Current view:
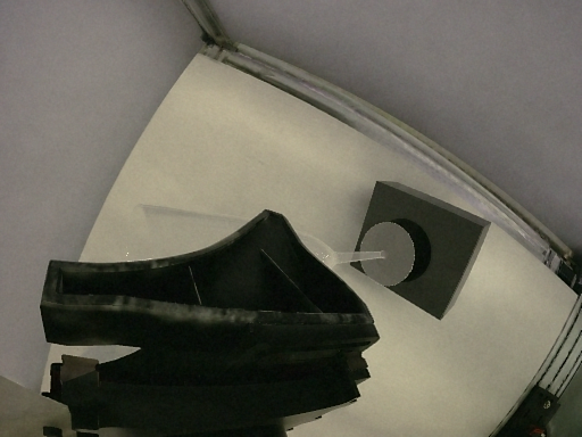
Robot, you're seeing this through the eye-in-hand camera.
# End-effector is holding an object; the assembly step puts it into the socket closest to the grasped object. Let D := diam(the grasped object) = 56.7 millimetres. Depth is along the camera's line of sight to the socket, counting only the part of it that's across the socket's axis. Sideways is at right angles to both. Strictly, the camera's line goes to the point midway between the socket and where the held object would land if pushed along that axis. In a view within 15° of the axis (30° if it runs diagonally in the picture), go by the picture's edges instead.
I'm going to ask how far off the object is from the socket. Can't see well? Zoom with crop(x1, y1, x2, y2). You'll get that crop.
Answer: crop(320, 140, 480, 300)
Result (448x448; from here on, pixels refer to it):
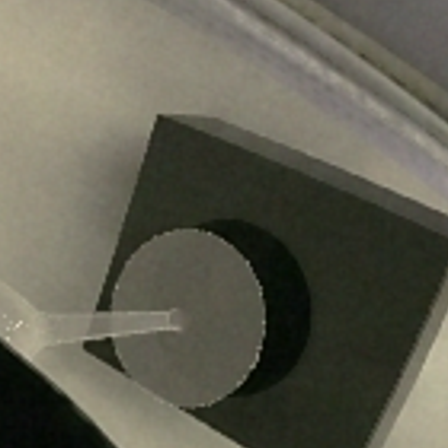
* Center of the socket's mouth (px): (227, 309)
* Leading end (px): (185, 318)
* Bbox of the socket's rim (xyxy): [151, 219, 311, 396]
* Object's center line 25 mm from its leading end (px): (143, 322)
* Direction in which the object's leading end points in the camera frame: [0.74, 0.05, 0.67]
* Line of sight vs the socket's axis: 27°
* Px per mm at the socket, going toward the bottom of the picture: 3.1
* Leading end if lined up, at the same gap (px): (217, 312)
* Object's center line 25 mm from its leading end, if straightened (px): (145, 332)
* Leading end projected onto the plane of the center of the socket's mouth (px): (195, 314)
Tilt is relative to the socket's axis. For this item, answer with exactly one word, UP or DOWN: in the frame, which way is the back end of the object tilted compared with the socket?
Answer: UP
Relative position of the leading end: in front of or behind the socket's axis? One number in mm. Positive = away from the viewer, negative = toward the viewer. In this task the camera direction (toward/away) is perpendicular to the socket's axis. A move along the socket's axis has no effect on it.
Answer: +12
